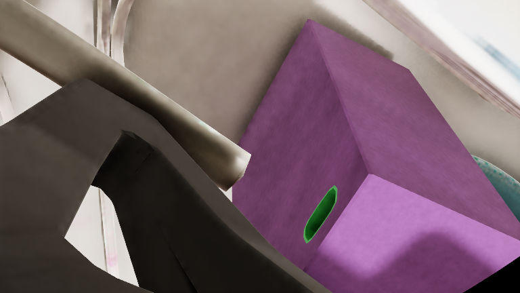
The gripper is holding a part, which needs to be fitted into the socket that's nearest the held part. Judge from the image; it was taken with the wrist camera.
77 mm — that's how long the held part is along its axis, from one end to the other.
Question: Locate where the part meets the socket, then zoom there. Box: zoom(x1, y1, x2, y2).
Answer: zoom(170, 40, 410, 280)
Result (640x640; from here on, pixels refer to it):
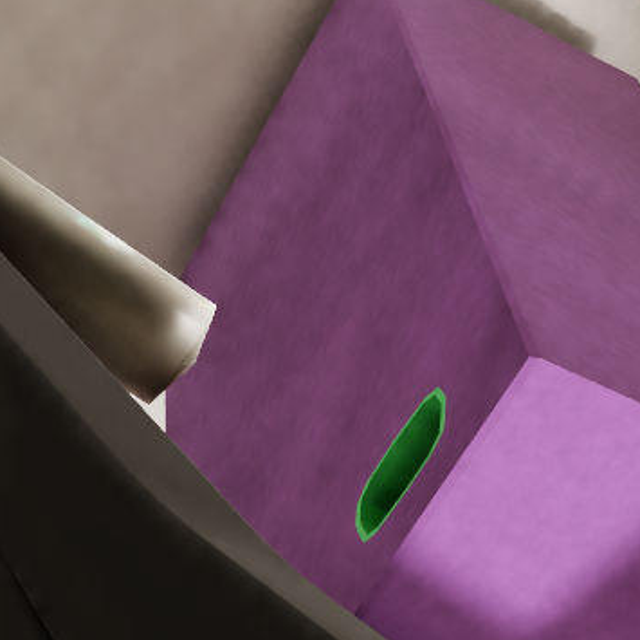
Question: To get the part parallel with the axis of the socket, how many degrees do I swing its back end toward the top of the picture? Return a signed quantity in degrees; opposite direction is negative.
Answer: -9
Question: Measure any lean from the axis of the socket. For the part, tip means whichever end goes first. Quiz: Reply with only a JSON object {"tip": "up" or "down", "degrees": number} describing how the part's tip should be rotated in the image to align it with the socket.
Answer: {"tip": "up", "degrees": 9}
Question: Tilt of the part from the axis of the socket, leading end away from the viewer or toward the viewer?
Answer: Toward
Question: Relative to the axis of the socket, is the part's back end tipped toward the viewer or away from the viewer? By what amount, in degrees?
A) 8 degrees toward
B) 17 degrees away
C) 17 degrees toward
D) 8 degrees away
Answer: D
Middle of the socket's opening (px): (400, 464)
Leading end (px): (194, 363)
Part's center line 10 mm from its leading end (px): (55, 275)
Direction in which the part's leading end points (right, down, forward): [0.84, 0.53, 0.10]
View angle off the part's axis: 84 degrees
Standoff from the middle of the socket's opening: 15.3 mm
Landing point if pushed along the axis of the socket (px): (409, 454)
